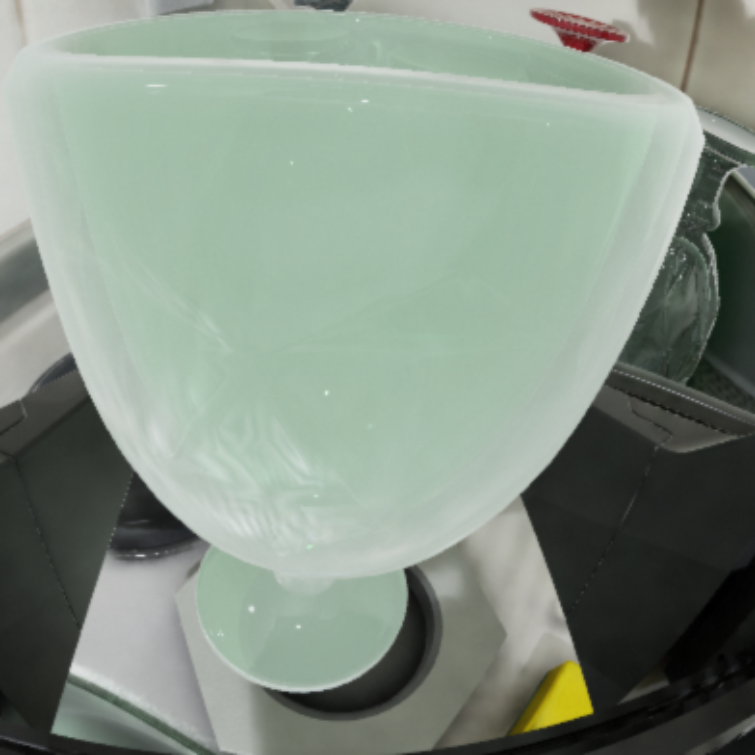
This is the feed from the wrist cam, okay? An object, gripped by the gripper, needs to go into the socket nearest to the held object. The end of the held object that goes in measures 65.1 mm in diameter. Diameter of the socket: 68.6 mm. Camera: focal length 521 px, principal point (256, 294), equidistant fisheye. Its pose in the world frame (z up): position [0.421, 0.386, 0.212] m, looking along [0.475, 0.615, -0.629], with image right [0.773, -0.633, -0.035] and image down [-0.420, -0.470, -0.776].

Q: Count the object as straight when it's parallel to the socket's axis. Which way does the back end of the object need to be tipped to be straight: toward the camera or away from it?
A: The back end needs to be tipped toward the camera.
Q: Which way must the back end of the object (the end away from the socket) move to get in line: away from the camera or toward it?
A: Toward it
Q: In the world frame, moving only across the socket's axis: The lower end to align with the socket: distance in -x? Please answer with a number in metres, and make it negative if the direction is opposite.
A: -0.0107
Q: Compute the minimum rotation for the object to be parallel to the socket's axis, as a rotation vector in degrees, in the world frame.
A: [3, -4, 0]
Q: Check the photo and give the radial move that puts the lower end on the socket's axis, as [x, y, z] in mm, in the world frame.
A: [10.7, -12.2, 0.0]
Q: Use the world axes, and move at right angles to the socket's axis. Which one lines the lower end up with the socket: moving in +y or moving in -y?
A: -y
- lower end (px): (301, 594)
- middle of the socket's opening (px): (342, 623)
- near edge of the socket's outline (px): (317, 710)
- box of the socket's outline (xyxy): [247, 542, 434, 713]
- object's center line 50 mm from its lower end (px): (313, 513)
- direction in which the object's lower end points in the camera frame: [0.01, 0.83, 0.56]
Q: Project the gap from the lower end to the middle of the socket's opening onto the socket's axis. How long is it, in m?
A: Unclear at this size: roughly 0.0170 to 0.0380 m. A closer look would help.
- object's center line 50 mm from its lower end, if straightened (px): (309, 530)
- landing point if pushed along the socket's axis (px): (297, 619)
